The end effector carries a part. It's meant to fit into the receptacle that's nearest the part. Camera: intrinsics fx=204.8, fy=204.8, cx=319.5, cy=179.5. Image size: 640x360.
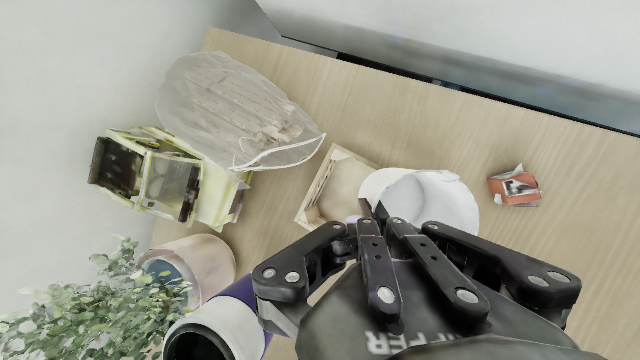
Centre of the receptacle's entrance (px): (370, 215)
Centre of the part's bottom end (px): (388, 197)
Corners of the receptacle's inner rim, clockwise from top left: (334, 147), (459, 212), (408, 288), (297, 219)
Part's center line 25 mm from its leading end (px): (396, 203)
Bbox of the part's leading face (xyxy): [358, 168, 418, 226]
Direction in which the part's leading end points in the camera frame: [0.04, -0.13, 0.99]
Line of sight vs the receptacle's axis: 13 degrees
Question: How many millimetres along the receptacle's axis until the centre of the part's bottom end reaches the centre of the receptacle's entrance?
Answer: Unclear when looking along the axis: roughly 4 to 30 mm. A side view would help.
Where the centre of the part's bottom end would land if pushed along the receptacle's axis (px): (387, 196)
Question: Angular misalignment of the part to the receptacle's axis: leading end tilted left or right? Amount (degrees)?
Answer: 13 degrees left
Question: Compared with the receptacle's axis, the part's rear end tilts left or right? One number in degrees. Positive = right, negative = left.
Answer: +13
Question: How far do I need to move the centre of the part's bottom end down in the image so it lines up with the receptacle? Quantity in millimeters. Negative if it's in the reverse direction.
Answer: +23
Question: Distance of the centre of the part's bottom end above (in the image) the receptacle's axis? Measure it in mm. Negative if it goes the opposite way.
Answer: +23
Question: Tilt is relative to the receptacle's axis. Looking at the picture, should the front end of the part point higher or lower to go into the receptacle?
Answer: lower
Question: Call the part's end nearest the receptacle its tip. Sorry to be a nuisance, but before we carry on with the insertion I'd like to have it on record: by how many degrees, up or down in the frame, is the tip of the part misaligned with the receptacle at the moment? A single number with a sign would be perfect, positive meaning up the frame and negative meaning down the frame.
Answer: +4°
